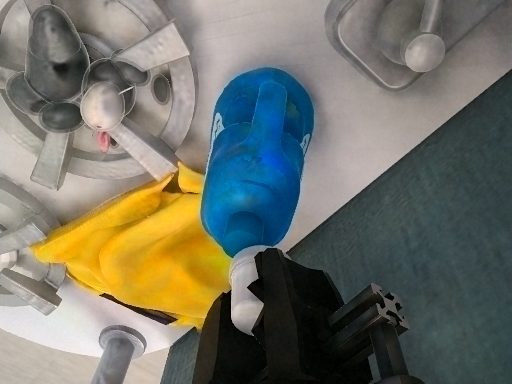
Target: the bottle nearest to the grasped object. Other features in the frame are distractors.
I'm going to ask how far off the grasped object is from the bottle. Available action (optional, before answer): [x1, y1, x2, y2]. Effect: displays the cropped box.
[190, 190, 350, 350]
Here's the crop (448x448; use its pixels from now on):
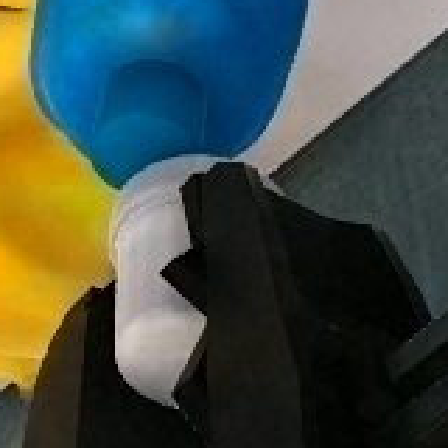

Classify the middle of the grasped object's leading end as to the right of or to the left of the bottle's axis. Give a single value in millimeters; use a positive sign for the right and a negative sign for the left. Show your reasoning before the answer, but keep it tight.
Leading end at [203, 222], bottle at [144, 157]
Gap along the axis ≈ 3.9 mm
Pushed straight on, it lands at [205, 202]
Its miss has a component of 65.9 px to the right
Scale that way ≈ 7.28 px/mm
Offset = 65.9 / 7.28 = 9.1 mm
Answer: 9.1

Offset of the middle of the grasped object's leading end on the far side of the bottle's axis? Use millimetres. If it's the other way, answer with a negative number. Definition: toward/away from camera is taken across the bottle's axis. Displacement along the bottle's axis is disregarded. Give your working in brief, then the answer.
Leading end at [203, 222], bottle at [144, 157]
Gap along the axis ≈ 3.9 mm
Pushed straight on, it lands at [205, 202]
Its miss has a component of 36.2 px further from the camera
Scale that way ≈ 5.42 px/mm
Offset = 36.2 / 5.42 = 6.7 mm
Answer: 6.7

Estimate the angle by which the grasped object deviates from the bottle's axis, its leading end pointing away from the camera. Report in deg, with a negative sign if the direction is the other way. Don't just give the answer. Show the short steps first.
If it were straight, the grasped object would be seen about 44° from end-on
It's seen about 44° from end-on
Its tail end leans 44 - 44 = 0°
Answer: 0
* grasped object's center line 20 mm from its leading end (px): [194, 336]
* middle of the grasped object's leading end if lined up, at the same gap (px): [141, 177]
